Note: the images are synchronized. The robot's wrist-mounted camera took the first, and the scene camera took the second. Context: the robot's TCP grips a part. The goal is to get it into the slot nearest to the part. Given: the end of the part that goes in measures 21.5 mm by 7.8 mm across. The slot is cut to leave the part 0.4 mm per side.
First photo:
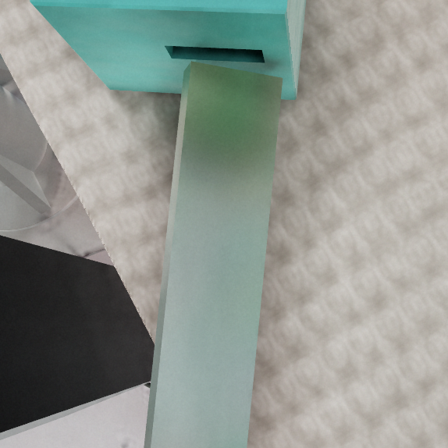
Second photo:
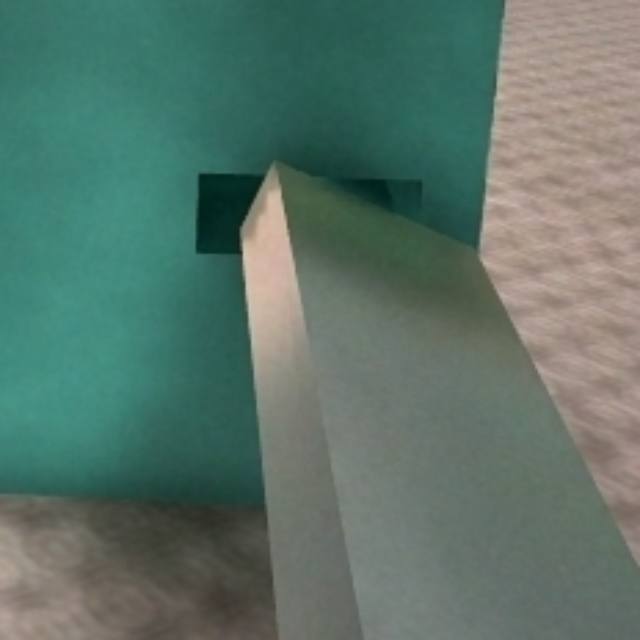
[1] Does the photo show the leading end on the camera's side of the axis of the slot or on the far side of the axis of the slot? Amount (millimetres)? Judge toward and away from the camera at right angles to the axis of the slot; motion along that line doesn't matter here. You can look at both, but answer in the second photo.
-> far side, 1.8 mm
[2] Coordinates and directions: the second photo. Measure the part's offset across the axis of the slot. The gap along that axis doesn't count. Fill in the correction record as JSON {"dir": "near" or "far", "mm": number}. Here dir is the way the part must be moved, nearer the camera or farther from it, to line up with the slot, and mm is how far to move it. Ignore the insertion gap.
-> {"dir": "near", "mm": 1.8}
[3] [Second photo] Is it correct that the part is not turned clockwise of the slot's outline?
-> No
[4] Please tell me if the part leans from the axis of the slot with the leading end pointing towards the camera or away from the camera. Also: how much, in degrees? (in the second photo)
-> 0 deg
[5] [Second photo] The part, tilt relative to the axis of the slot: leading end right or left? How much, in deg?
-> 0 deg
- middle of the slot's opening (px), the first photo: [215, 54]
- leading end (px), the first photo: [233, 73]
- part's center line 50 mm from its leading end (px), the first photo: [211, 292]
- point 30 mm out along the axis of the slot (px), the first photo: [200, 182]
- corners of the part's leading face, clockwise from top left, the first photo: [191, 61], [283, 76], [271, 85], [183, 71]
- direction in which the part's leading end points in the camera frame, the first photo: [0.11, -0.99, 0.10]
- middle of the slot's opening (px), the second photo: [307, 217]
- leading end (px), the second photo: [356, 238]
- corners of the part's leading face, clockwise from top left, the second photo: [274, 160], [474, 247], [436, 314], [240, 229]
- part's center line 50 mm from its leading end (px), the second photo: [440, 508]
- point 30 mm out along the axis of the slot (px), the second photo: [333, 340]
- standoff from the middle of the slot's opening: 4.2 mm
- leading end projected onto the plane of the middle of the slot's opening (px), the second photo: [352, 223]
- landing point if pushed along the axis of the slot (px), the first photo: [234, 56]
